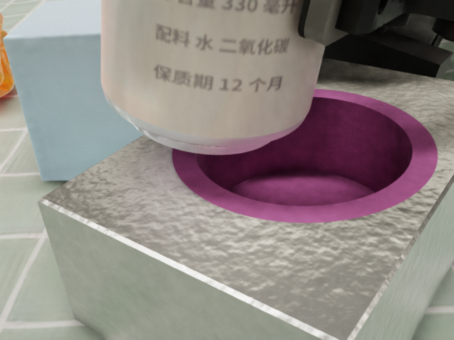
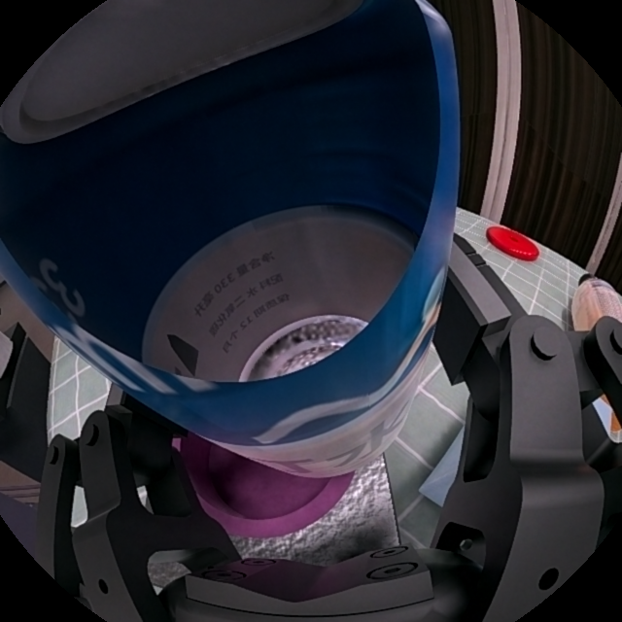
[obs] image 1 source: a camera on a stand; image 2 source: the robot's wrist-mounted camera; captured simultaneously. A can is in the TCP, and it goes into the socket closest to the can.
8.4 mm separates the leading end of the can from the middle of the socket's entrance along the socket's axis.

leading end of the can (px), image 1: (204, 114)
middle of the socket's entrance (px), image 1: (300, 142)
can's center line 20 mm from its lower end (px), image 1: (211, 55)
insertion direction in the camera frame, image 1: [0.07, 0.84, 0.54]
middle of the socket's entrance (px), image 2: (255, 436)
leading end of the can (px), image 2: (324, 396)
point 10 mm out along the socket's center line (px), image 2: (249, 427)
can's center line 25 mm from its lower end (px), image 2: (310, 366)
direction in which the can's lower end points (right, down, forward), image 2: [0.22, 0.65, 0.73]
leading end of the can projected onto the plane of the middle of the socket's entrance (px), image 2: (324, 406)
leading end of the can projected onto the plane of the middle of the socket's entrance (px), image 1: (206, 137)
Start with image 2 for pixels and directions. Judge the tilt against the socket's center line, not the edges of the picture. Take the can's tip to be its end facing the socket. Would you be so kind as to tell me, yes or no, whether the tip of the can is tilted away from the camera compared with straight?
Yes
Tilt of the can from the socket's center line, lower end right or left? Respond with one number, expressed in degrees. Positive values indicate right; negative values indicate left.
+11
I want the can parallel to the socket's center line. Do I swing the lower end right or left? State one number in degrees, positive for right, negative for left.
-11
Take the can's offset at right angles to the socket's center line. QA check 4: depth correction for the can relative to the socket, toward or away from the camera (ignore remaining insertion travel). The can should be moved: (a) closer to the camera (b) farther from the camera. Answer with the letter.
a
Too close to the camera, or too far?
Too far.
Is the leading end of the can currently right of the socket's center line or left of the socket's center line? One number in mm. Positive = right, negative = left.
+30.5
